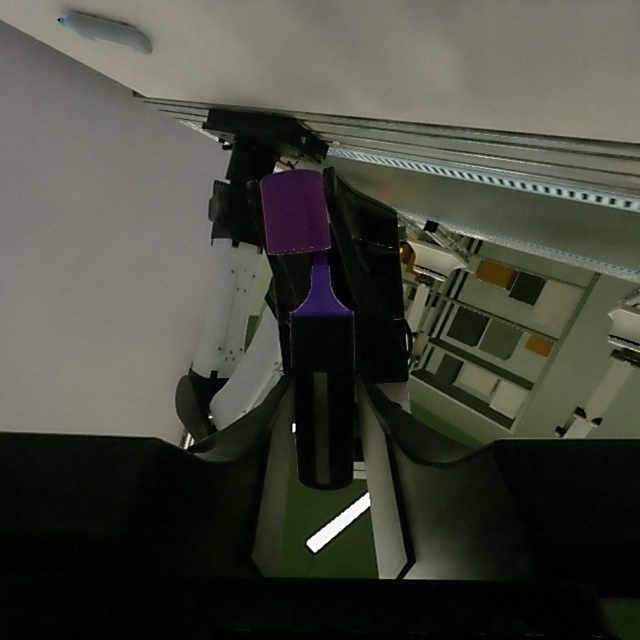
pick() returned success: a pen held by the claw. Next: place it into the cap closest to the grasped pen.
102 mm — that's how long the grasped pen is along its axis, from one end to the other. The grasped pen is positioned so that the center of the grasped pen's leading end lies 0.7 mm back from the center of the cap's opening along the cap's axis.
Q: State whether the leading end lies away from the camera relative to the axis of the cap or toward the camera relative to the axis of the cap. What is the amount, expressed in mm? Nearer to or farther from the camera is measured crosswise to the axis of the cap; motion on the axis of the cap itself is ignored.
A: Hard to tell from this view: somewhere between 13 mm toward and 3 mm away. I'd look again from closer, or from another side.
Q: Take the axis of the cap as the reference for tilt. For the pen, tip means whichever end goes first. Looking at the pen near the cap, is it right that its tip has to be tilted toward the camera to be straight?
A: Yes
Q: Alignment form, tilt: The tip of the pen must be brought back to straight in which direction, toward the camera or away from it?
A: The tip must be brought back 3.7° toward the camera.
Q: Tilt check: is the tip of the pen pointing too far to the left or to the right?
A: right
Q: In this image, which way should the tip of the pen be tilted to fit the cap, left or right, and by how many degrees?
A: Left, 4.7 degrees
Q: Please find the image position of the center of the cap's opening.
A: (299, 250)
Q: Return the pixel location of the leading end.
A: (320, 250)
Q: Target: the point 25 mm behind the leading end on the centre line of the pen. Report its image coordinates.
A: (321, 309)
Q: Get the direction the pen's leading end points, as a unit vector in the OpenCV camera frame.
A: [-0.02, -1.00, -0.04]
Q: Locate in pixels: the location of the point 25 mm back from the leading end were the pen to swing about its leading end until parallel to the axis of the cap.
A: (326, 308)
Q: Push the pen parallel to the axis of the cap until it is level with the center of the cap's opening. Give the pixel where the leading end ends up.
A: (320, 248)
